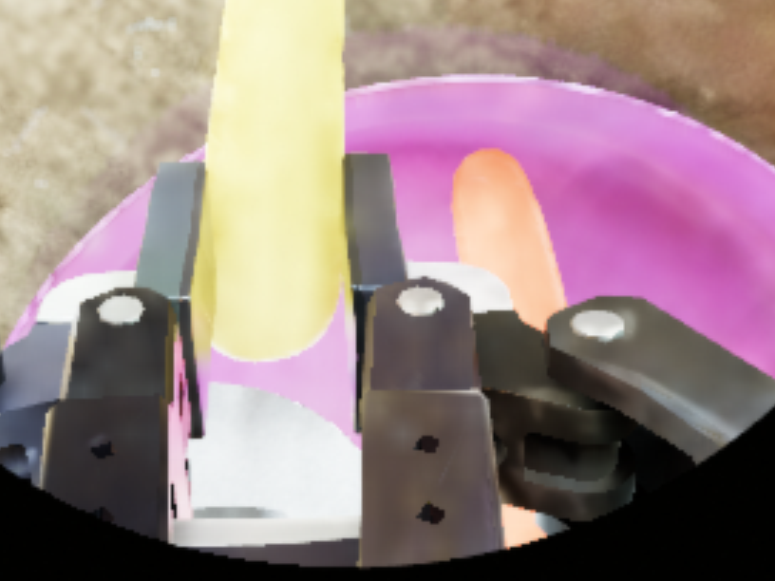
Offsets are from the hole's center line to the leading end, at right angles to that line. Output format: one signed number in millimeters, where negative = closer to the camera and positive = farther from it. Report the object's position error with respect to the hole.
19.5
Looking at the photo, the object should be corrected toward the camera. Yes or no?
Yes
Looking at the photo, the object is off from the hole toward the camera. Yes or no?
No
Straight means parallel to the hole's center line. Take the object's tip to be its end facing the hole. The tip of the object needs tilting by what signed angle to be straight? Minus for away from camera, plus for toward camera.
-2°
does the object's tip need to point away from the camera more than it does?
yes
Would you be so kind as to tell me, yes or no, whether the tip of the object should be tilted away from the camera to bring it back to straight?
Yes
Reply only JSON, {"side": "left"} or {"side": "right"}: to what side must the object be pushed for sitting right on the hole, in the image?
{"side": "left"}
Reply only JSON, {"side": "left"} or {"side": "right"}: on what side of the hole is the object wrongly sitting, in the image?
{"side": "right"}
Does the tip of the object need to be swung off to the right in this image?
No.
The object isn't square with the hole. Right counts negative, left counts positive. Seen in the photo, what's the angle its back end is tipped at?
4°
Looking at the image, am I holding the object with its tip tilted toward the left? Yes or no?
No
